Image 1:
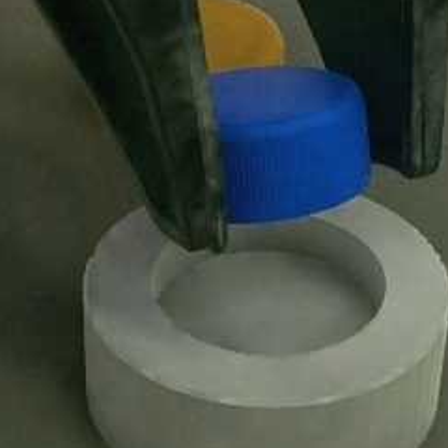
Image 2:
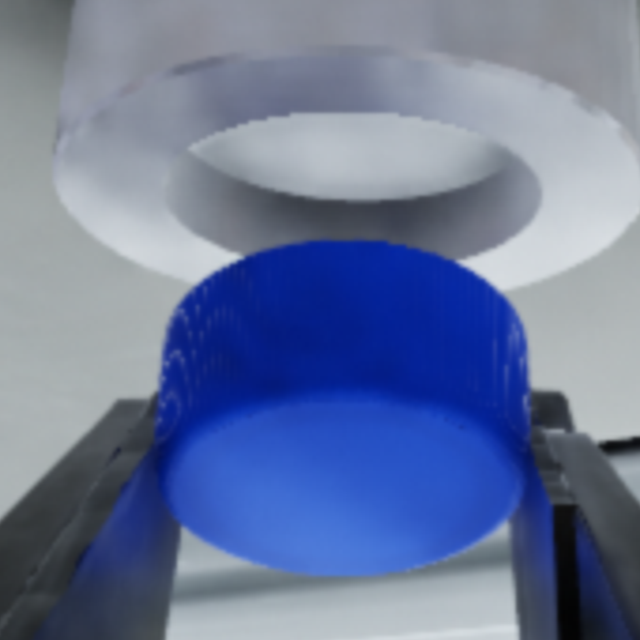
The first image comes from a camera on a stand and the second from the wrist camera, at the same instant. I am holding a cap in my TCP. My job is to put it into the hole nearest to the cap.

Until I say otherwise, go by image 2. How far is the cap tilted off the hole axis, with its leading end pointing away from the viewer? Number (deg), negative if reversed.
16
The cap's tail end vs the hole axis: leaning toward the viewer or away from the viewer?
toward
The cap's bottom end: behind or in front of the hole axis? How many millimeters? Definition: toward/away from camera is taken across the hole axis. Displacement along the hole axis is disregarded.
in front, 2.6 mm
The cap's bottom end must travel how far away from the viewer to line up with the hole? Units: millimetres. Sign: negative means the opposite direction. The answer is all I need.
2.6
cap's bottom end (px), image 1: [264, 182]
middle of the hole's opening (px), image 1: [269, 278]
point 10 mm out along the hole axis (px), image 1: [272, 223]
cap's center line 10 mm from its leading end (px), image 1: [257, 116]
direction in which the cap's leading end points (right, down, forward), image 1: [0.06, 0.94, 0.33]
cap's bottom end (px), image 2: [346, 354]
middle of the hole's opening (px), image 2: [353, 200]
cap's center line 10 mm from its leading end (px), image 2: [343, 456]
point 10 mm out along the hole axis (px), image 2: [350, 302]
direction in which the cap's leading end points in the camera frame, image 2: [-0.03, -0.70, 0.71]
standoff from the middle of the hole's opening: 15.8 mm
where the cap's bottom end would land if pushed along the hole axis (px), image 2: [352, 188]
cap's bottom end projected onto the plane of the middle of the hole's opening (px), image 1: [260, 269]
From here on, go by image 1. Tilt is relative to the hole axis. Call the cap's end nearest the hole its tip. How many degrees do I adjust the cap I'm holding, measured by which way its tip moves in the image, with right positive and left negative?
-8°
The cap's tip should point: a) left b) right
a
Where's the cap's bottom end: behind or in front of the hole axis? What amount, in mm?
behind, 2.1 mm
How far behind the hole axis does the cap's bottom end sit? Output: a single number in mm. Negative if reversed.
2.1
